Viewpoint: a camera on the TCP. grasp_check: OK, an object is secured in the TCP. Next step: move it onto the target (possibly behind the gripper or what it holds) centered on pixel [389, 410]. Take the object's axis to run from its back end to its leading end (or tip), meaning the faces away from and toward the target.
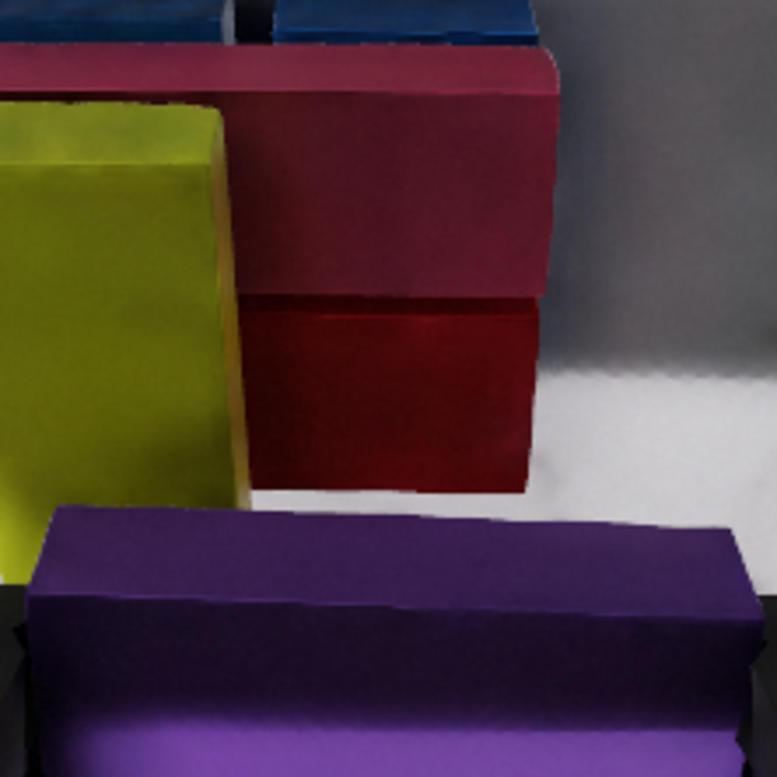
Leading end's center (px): (387, 629)
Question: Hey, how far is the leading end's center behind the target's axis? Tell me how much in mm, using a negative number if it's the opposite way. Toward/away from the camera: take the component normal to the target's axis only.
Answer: -0.3
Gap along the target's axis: 17.9 mm
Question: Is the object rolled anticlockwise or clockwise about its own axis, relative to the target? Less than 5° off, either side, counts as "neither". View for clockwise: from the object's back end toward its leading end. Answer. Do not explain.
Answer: neither
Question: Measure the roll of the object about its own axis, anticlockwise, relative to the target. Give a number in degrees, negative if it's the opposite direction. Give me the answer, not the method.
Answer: -1
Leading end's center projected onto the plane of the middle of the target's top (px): (387, 407)
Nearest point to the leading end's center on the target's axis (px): (390, 632)
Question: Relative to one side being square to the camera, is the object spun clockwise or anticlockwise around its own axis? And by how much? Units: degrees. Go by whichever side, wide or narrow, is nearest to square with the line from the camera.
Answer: 1° clockwise
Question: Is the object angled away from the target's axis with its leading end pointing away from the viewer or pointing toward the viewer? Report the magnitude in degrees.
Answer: 7° away
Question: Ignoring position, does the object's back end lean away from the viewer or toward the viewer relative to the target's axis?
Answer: Toward
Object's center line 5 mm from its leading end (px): (387, 701)
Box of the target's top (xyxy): [236, 314, 544, 499]
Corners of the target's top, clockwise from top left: (236, 314), (544, 317), (531, 499), (249, 494)
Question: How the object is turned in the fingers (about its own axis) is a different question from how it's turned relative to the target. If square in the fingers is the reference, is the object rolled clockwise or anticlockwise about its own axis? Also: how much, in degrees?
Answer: 2° clockwise
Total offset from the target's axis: 0.4 mm
